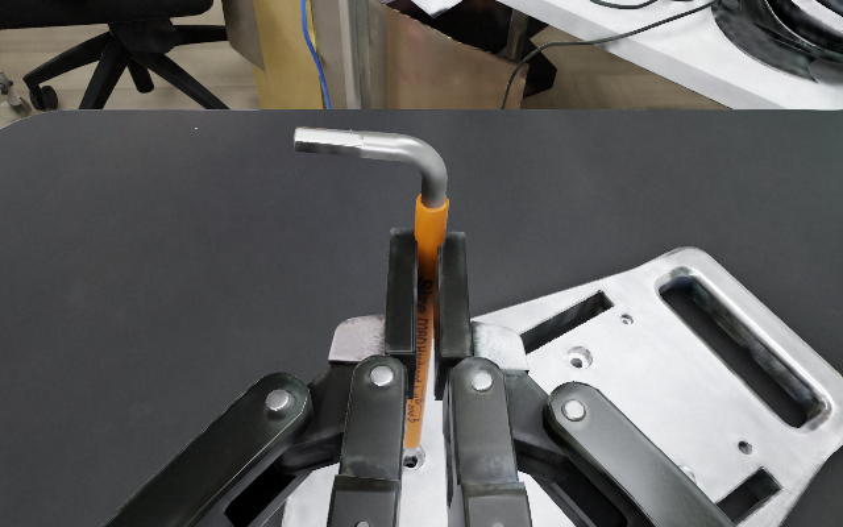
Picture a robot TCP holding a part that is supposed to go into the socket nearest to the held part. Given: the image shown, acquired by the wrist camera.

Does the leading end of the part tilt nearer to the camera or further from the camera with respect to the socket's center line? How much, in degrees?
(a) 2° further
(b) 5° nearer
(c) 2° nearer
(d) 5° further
b
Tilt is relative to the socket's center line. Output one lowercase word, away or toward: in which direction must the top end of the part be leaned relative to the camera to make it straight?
toward
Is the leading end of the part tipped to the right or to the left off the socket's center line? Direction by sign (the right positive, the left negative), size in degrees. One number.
0
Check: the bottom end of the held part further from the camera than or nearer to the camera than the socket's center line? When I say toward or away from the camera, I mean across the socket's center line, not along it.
nearer
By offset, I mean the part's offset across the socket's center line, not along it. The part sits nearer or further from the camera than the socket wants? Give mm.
Nearer, 5 mm.
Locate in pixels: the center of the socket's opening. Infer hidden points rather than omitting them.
(410, 456)
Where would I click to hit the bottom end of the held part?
(410, 451)
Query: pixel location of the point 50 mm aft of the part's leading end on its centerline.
(415, 392)
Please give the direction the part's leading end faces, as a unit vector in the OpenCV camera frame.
[-0.05, 0.66, 0.75]
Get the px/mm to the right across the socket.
2.2
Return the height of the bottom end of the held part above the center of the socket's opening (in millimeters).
21 mm
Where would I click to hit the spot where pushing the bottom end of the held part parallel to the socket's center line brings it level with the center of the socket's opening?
(409, 467)
